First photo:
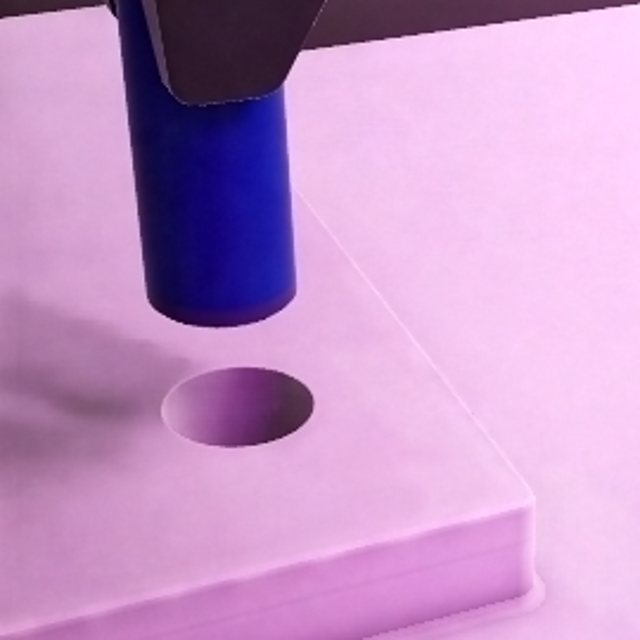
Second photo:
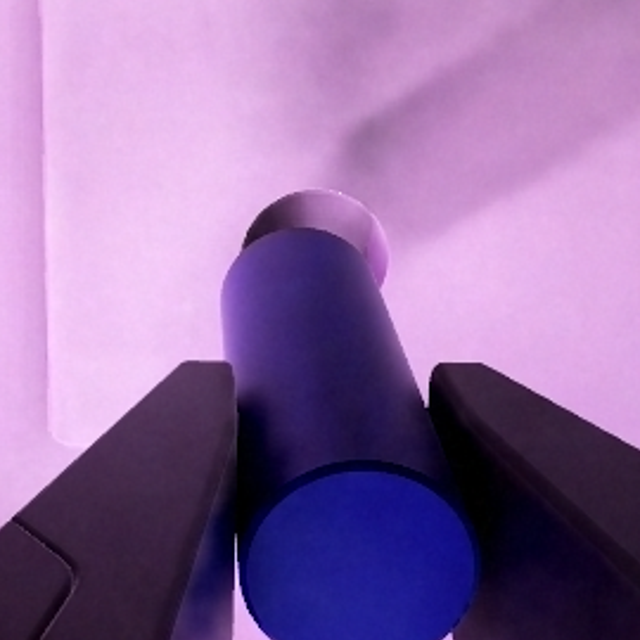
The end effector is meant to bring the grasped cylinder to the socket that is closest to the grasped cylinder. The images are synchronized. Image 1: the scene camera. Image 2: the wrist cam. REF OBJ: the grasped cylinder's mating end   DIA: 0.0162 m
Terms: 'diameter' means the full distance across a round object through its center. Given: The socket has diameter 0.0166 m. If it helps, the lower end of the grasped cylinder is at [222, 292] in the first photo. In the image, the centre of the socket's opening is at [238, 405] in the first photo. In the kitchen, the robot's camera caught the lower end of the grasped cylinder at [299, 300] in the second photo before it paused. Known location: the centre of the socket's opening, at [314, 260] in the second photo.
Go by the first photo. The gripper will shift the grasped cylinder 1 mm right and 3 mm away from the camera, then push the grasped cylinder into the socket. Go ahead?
Yes. It's already straight, so go ahead.

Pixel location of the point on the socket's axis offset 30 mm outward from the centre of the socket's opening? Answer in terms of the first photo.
[223, 170]

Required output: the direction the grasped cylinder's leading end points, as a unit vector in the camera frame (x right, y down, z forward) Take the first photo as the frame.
[-0.07, 0.83, 0.55]

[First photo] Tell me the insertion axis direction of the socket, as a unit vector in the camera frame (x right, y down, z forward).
[-0.08, 0.83, 0.55]

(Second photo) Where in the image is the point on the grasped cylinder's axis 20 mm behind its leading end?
[315, 385]

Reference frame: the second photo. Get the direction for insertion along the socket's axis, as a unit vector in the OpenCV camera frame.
[-0.01, -0.28, 0.96]

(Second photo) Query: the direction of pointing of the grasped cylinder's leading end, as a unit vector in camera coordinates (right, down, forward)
[-0.01, -0.27, 0.96]

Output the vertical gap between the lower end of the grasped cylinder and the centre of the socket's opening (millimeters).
17

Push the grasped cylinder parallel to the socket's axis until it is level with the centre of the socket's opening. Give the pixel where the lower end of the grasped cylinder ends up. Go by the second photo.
[288, 244]

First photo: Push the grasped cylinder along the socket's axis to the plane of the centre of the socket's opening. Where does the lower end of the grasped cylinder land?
[231, 421]
